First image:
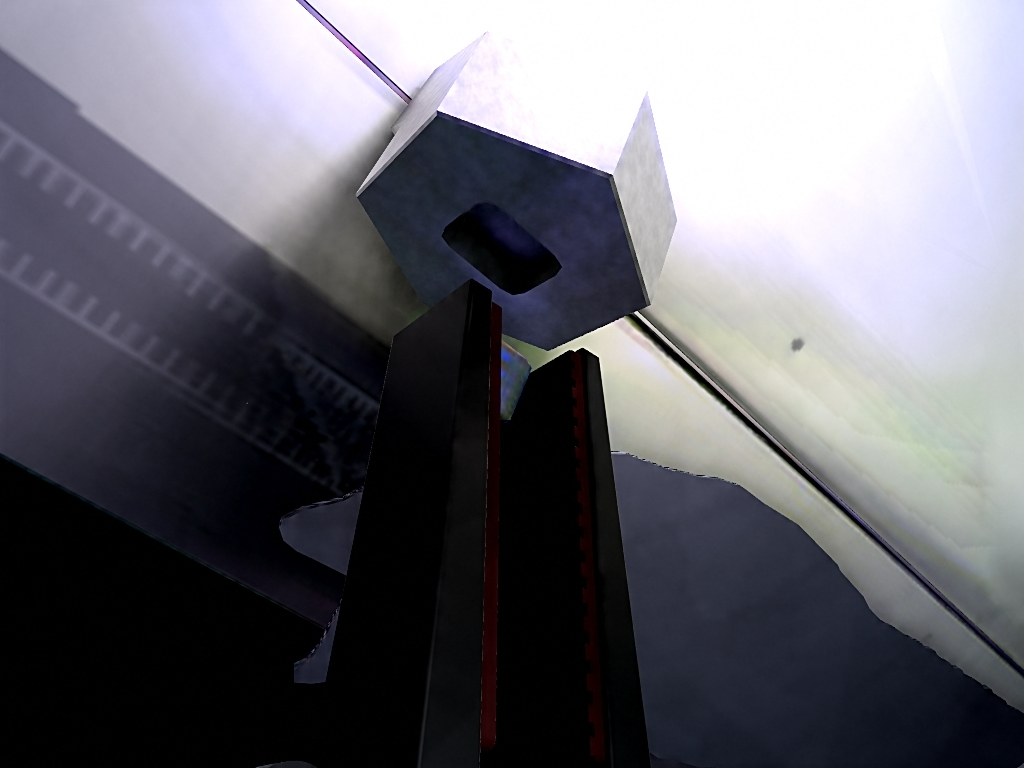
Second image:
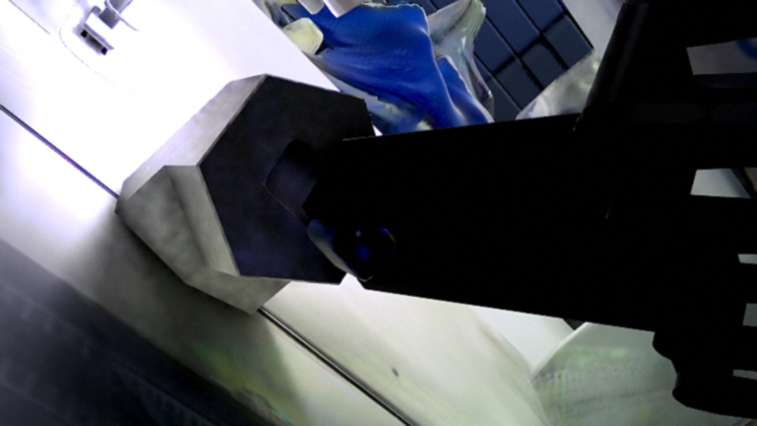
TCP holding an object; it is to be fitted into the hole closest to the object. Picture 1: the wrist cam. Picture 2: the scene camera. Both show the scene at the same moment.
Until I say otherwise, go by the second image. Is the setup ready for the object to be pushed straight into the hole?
No. Tilt the object's rear end 9° toward the top of the picture, pivoting on its leading end. Roll it 5° counterclockwise, as seen from its rear end. Move the object 12 mm toward the top of the picture and 3 mm to the near side. Then push it straight in.
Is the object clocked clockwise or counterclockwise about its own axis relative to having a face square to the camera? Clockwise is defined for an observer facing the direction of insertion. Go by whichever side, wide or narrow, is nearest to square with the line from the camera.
clockwise
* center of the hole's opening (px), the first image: [500, 251]
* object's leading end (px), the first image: [487, 345]
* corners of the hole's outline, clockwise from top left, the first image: [435, 235], [485, 194], [568, 268], [513, 299]
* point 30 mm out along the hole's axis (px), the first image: [442, 373]
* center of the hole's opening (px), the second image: [305, 183]
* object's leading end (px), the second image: [338, 231]
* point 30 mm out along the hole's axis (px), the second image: [366, 186]
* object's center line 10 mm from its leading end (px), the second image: [357, 241]
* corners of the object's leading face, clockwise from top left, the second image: [336, 190], [373, 233], [339, 271], [300, 229]
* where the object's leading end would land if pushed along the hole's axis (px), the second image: [311, 227]
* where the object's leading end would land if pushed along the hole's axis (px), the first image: [510, 294]
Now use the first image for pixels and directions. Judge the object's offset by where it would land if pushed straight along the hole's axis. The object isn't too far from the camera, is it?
Yes, it is.
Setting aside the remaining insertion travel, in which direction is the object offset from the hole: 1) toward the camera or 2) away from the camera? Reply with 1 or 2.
2
